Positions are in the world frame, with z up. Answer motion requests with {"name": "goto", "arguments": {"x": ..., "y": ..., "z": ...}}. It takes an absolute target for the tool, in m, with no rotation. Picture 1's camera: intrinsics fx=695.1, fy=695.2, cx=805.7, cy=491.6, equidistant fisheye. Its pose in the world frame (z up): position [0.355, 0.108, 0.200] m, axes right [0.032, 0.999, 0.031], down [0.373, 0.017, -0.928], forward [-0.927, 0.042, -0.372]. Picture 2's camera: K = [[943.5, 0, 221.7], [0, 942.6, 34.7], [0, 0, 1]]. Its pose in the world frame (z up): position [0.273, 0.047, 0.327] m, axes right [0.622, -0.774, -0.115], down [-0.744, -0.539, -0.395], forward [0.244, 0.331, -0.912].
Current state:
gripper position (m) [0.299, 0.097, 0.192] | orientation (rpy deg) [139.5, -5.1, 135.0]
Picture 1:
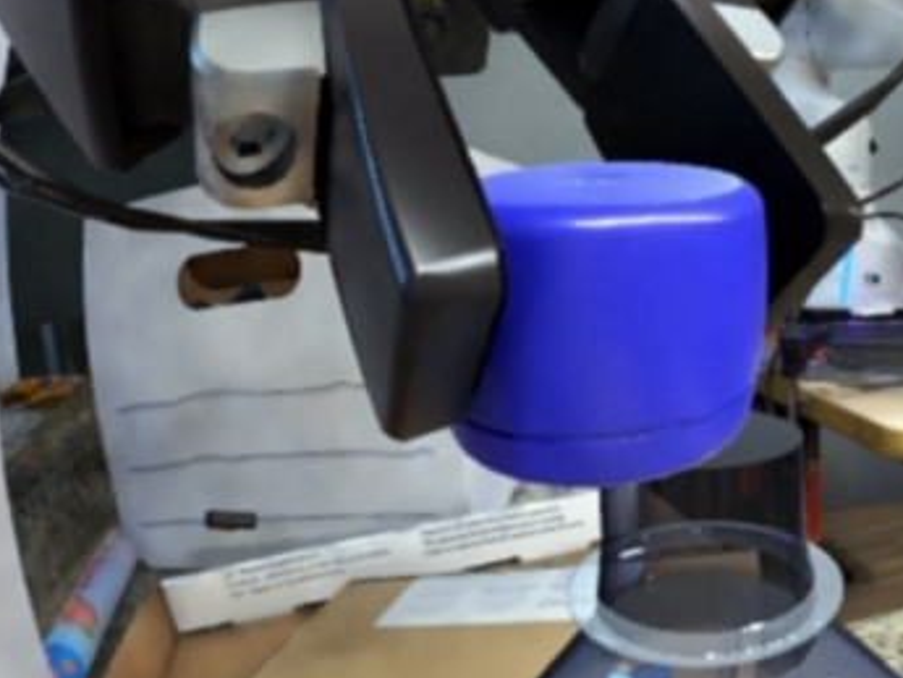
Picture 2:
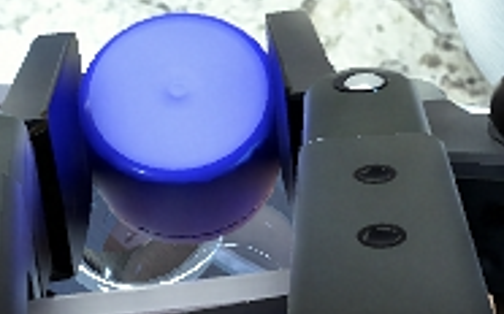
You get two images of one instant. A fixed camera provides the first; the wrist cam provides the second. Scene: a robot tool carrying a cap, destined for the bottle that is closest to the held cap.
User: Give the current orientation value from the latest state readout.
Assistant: [139.5, -5.1, 135.0]

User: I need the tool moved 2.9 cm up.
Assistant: {"name": "goto", "arguments": {"x": 0.299, "y": 0.097, "z": 0.221}}
